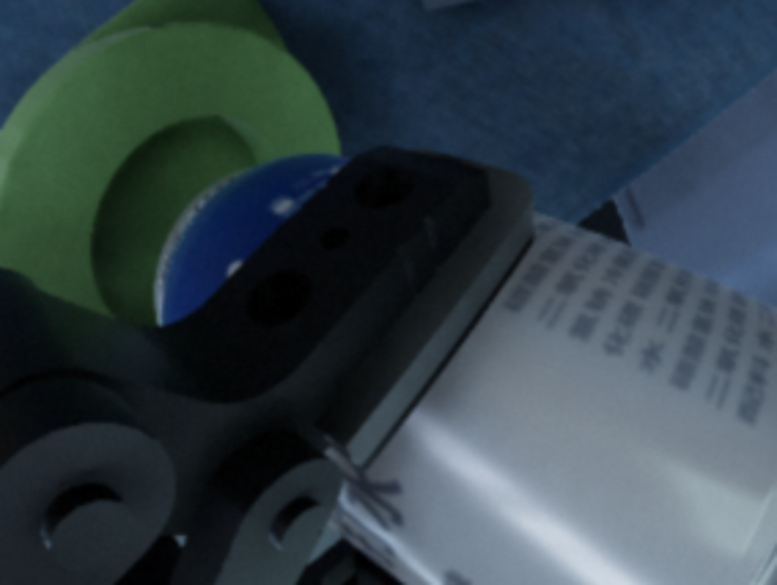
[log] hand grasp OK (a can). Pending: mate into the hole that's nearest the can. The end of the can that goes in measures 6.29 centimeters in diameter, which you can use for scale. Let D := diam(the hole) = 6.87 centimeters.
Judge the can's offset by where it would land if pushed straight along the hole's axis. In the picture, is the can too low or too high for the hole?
It's too low in the picture.
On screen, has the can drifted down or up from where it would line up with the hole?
Down
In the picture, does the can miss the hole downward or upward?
It misses downward in the picture.
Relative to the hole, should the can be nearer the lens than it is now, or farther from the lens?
Farther
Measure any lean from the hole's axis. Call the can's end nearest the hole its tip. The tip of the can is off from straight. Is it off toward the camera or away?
away
